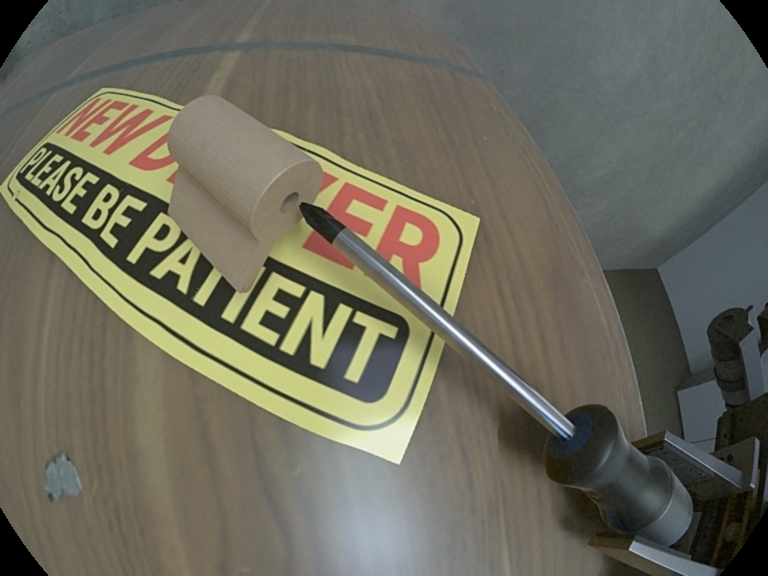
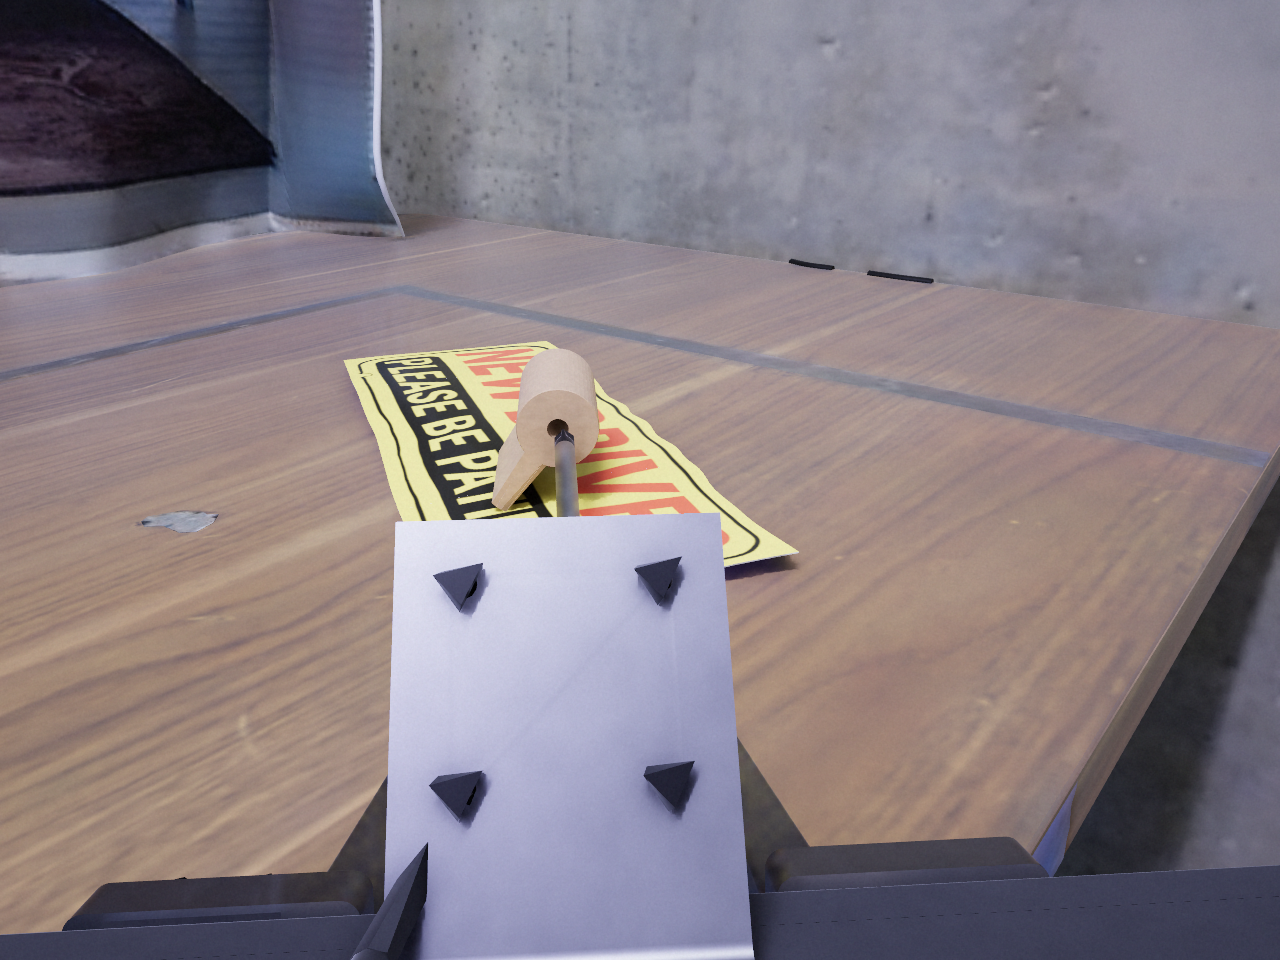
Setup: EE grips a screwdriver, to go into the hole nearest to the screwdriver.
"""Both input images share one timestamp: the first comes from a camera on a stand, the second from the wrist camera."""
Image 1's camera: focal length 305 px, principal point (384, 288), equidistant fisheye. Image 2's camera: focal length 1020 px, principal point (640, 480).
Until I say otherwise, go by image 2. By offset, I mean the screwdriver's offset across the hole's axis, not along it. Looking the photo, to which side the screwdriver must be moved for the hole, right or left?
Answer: Left
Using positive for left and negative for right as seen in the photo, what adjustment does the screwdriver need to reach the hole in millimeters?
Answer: +1.8 mm
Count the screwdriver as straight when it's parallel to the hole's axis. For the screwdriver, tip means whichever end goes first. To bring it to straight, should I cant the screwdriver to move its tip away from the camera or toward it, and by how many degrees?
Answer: Tip away from the camera, 2.8°
